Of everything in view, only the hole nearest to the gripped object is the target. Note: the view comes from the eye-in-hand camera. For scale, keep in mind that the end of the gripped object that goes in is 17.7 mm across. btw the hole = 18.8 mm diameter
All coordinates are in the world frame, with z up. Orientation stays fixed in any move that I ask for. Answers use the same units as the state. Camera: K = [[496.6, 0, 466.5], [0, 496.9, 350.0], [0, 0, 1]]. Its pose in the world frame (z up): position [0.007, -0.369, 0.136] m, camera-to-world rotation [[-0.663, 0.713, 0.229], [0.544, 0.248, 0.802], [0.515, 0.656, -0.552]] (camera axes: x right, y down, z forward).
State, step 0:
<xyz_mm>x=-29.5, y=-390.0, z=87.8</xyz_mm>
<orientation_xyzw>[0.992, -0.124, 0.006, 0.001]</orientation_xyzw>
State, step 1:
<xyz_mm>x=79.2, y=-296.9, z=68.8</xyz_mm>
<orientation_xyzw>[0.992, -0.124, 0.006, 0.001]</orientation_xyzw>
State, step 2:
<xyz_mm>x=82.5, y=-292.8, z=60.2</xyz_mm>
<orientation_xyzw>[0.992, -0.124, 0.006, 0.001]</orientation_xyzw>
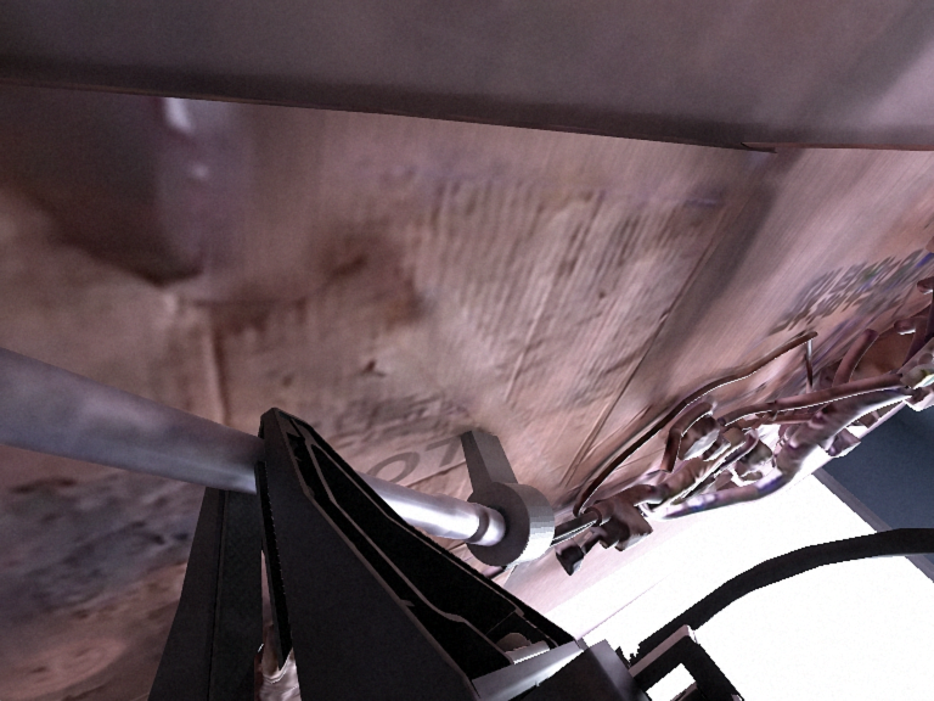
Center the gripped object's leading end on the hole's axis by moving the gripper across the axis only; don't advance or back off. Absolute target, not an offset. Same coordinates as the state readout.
x=80.7, y=-292.8, z=59.4
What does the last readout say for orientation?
[0.992, -0.124, 0.006, 0.001]
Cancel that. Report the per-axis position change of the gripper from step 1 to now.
x=3.3, y=4.1, z=-8.6
